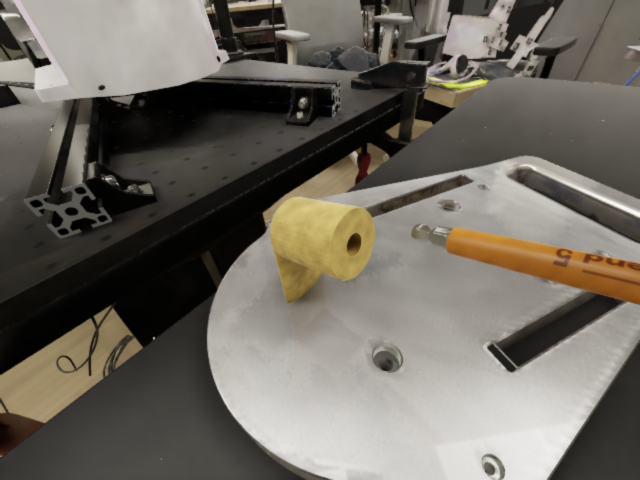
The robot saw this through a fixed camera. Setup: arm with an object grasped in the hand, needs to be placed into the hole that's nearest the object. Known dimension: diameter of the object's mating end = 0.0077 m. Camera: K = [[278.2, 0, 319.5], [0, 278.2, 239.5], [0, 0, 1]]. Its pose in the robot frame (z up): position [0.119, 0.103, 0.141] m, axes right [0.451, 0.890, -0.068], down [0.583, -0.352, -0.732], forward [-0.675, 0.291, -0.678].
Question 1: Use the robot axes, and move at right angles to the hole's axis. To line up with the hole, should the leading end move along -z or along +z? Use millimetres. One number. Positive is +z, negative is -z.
-7.6

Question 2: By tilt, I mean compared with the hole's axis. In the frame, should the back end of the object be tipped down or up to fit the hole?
up

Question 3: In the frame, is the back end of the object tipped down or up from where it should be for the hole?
down

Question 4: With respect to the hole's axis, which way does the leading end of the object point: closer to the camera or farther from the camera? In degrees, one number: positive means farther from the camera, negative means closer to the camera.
5

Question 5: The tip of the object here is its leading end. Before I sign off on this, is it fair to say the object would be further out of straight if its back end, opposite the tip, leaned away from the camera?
No

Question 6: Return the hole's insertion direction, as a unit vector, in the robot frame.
[-0.89, -0.38, -0.24]

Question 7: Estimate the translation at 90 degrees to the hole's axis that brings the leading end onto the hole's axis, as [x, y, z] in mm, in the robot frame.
[3.6, -3.7, -7.6]

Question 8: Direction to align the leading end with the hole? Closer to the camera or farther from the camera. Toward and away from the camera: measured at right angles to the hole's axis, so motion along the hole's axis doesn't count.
Farther

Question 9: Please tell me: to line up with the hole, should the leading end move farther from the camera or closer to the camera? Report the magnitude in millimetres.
Farther, 1.5 mm
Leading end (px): (414, 231)
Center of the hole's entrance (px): (354, 244)
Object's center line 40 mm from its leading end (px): (587, 271)
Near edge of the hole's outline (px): (347, 243)
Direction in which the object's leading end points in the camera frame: [-0.66, -0.23, 0.71]
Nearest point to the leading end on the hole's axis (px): (409, 259)
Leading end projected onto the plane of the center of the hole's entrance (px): (358, 220)
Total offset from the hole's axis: 9.2 mm
